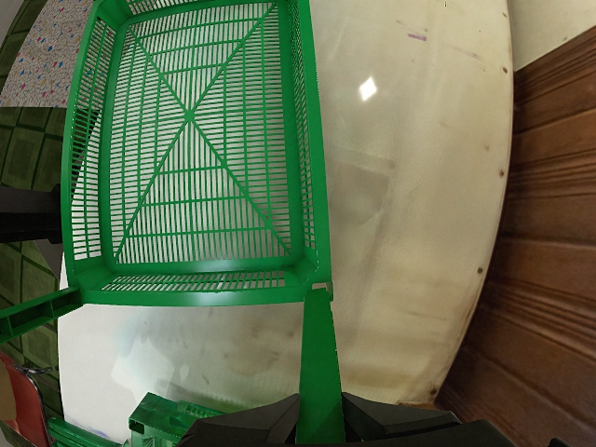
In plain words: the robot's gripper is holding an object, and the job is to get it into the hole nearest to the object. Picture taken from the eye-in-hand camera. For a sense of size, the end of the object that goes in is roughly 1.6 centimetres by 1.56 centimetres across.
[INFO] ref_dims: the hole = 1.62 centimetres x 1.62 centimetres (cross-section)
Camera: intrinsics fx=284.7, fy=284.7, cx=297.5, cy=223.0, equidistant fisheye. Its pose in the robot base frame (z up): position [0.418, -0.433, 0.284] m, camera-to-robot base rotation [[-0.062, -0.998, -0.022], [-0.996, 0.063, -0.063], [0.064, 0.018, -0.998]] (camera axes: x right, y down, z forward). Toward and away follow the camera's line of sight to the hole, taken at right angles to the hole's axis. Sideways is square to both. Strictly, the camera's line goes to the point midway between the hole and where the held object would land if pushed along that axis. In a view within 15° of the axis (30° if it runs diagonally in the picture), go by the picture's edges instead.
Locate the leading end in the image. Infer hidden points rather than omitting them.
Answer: (317, 297)
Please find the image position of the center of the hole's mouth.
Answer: (322, 292)
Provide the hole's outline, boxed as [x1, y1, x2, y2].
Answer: [311, 282, 331, 302]
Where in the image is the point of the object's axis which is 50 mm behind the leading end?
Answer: (319, 333)
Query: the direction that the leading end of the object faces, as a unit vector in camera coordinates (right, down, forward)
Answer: [0.04, -0.22, 0.97]
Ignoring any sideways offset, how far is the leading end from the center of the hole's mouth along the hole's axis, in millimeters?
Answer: Hard to tell from this far: about 0 to 16 mm. A closer look would settle it.
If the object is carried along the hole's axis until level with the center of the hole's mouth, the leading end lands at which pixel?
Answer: (315, 293)
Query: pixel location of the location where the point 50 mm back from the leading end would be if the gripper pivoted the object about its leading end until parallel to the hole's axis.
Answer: (328, 318)
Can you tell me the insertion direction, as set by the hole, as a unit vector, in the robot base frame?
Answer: [0.00, 0.00, -1.00]
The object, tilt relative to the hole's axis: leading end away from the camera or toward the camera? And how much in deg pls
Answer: toward, 8 degrees
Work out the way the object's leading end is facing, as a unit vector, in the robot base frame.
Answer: [0.20, -0.12, -0.97]
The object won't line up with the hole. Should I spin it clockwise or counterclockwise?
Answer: Spin it 7° clockwise.
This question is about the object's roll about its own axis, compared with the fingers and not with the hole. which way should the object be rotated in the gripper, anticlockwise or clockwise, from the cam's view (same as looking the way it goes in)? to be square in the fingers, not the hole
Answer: clockwise
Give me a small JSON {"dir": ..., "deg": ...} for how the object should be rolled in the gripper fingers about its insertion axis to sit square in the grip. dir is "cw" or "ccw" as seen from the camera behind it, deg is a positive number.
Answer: {"dir": "cw", "deg": 9}
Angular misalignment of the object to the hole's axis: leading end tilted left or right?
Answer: right
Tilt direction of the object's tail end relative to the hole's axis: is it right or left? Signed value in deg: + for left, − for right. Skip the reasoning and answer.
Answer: +11
